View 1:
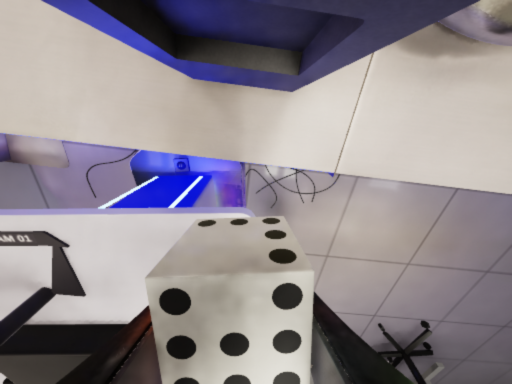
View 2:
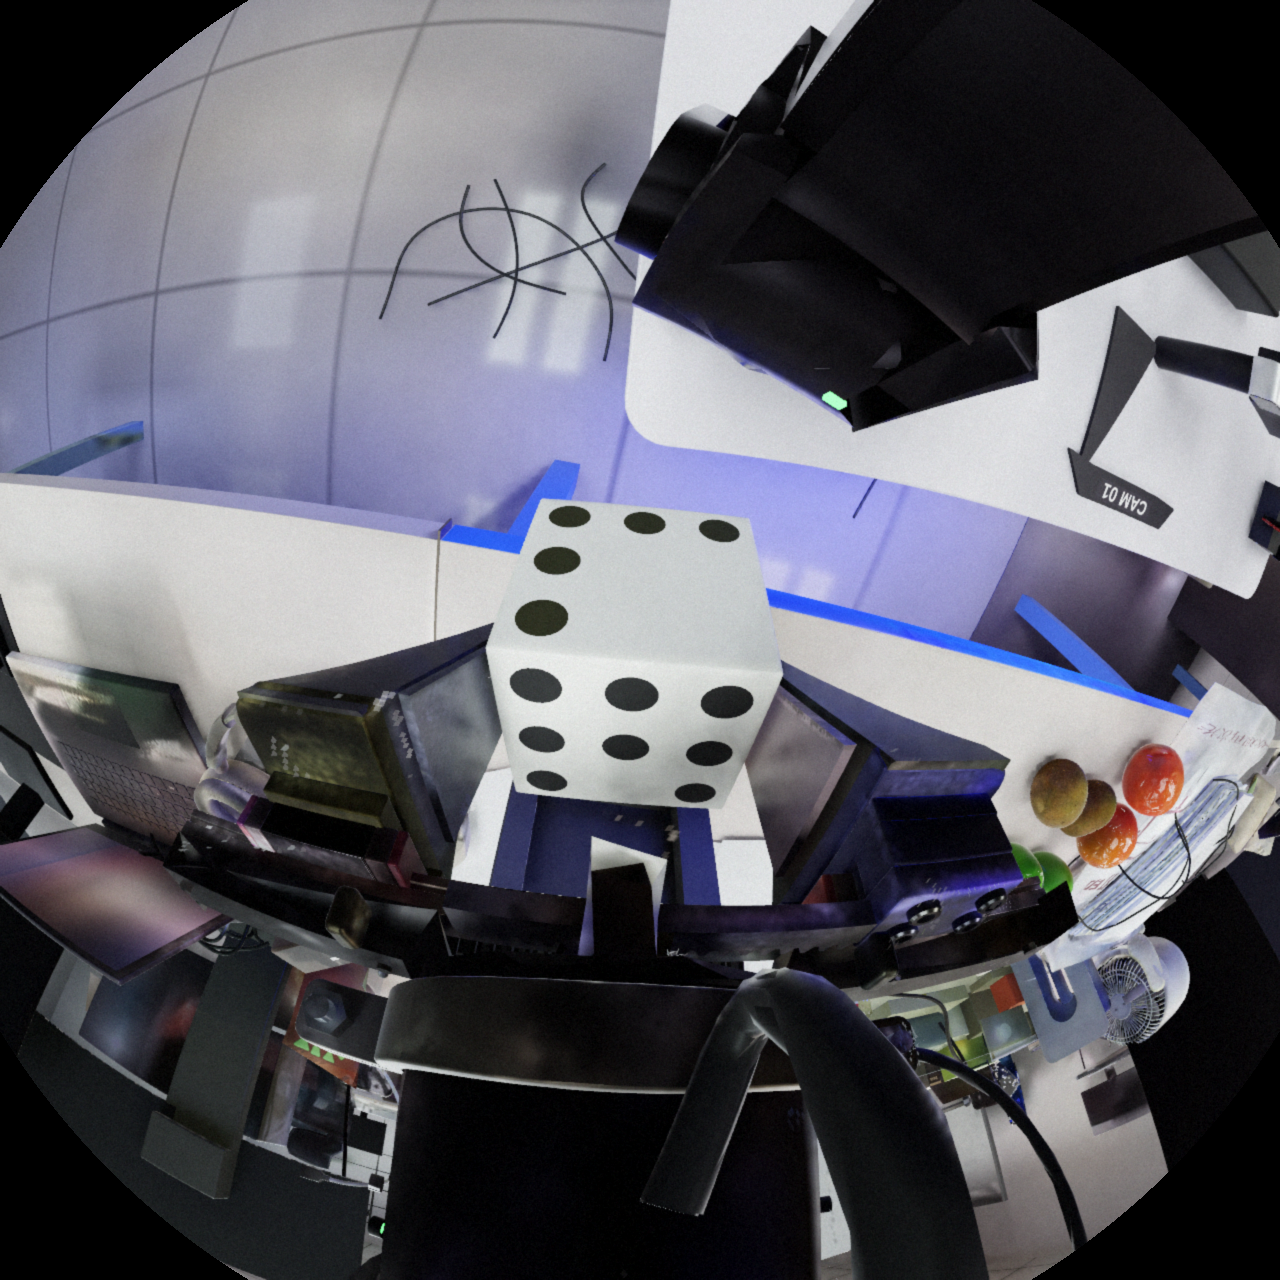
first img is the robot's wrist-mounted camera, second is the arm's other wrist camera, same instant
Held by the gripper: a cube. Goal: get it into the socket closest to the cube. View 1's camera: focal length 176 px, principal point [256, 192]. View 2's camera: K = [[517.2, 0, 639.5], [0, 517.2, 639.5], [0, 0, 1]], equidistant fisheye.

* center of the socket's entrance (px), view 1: [231, 47]
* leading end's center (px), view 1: [236, 235]
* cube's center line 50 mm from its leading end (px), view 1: [241, 320]
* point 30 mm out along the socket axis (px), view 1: [227, 134]
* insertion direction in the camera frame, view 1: [0.11, -0.90, -0.42]
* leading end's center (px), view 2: [625, 720]
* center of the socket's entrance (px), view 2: [607, 844]
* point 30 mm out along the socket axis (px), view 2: [621, 799]
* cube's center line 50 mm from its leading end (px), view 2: [638, 594]
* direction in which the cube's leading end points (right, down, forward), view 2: [-0.08, 0.71, 0.70]
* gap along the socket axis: 76.3 mm
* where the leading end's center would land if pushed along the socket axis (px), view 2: [586, 858]
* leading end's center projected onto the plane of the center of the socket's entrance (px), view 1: [253, 42]
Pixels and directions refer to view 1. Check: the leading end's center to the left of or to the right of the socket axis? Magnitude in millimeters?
right, 7.2 mm
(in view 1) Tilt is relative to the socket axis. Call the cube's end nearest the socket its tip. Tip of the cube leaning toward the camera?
No
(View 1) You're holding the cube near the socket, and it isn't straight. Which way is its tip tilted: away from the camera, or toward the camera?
away
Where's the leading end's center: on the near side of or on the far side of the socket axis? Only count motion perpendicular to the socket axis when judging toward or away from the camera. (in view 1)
near side
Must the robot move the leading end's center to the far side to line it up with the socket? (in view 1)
yes
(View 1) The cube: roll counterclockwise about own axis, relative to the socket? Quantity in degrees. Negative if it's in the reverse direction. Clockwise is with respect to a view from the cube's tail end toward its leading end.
-0.8
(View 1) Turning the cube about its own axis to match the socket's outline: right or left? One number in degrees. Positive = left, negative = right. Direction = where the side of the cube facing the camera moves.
+0.8
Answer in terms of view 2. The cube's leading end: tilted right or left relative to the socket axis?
right
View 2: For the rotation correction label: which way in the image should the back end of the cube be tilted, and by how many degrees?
Right, 5.2°
